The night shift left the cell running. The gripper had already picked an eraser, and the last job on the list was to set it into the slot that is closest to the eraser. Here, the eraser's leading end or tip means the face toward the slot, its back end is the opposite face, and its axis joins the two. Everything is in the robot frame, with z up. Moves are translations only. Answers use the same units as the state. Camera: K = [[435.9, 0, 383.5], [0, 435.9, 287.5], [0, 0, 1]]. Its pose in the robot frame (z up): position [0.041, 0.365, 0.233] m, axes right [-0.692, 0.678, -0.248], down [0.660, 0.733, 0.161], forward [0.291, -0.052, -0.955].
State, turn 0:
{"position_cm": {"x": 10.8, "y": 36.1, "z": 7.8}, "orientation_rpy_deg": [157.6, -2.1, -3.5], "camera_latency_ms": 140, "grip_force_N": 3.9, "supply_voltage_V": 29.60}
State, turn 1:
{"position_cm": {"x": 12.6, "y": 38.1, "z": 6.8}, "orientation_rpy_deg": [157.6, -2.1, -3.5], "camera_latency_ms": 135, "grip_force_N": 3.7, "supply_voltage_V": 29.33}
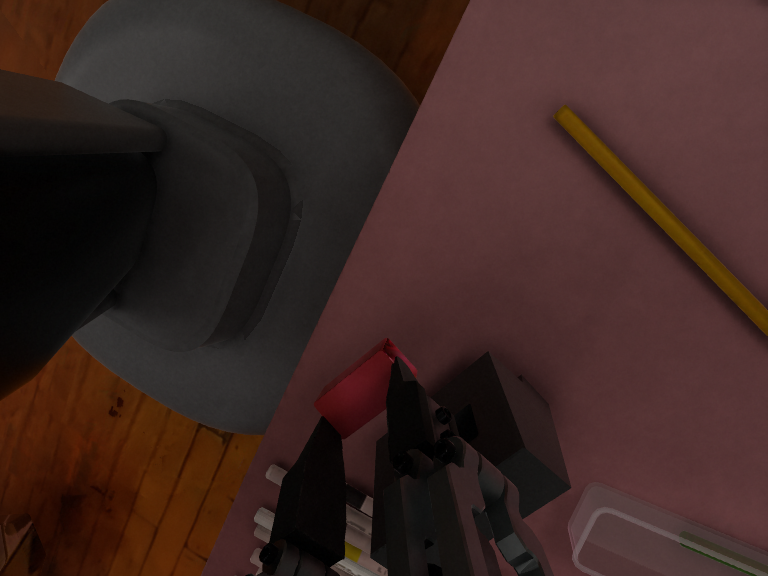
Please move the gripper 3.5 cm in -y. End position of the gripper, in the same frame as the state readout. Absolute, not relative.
{"x": 12.6, "y": 34.6, "z": 6.8}

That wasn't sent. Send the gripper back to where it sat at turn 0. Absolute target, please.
{"x": 10.8, "y": 36.1, "z": 7.8}

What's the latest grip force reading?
3.7 N
